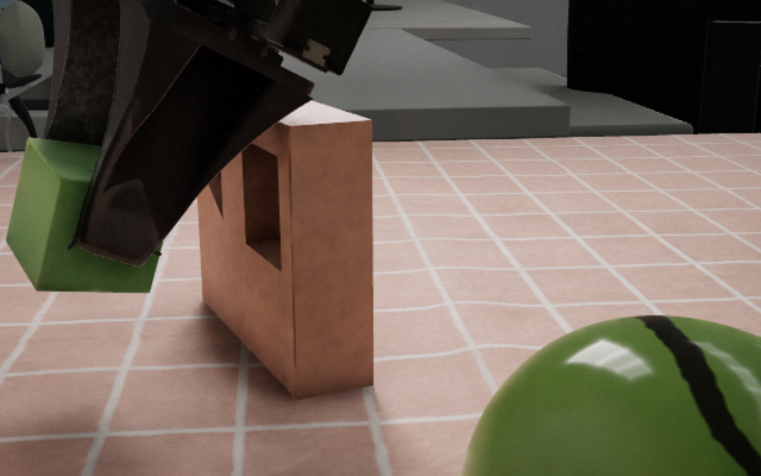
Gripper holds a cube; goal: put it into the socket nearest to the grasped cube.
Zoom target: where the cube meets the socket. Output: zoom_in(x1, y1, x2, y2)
zoom_in(0, 0, 450, 450)
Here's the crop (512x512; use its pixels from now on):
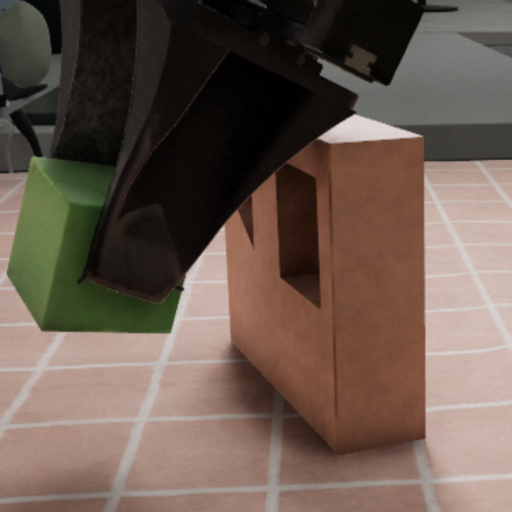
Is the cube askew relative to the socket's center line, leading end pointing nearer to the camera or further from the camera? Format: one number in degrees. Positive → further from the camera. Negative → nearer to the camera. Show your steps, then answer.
If it were straight, the cube would be seen about 79° from end-on
It's seen about 66° from end-on
Its back end leans 79 - 66 = 13° nearer to the camera, so its leading end points further from the camera
Final answer: +13
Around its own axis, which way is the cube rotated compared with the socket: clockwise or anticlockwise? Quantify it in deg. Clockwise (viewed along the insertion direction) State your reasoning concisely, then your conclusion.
Across its leading end, its midline runs from x=148, y=306 to x=178, y=191
Matched to the socket, that would run from x=152, y=310 to x=174, y=188
So it's rolled about 11° clockwise
Final answer: 11 deg clockwise
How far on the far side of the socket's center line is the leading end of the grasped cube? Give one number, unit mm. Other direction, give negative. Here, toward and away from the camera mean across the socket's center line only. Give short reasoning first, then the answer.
Leading end at x=163, y=250, socket at x=296, y=230
Gap along the axis ≈ 35.6 mm
Pushed straight in, it lands at x=288, y=236
Its miss has a component of 8.7 px further from the camera
Scale that way ≈ 1.08 px/mm
Offset = 8.7 / 1.08 = 8.1 mm
Final answer: +8.1
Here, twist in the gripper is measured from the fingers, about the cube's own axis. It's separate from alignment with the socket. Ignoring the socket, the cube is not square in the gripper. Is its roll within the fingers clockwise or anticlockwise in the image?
Clockwise
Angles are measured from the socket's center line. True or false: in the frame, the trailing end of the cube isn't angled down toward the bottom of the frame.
True
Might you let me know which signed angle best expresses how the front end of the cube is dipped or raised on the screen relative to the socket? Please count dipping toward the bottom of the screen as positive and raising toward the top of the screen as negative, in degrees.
+11°
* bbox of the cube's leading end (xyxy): [127, 169, 203, 334]
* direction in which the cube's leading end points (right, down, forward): [0.79, 0.08, 0.61]
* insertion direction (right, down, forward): [0.90, -0.12, 0.41]
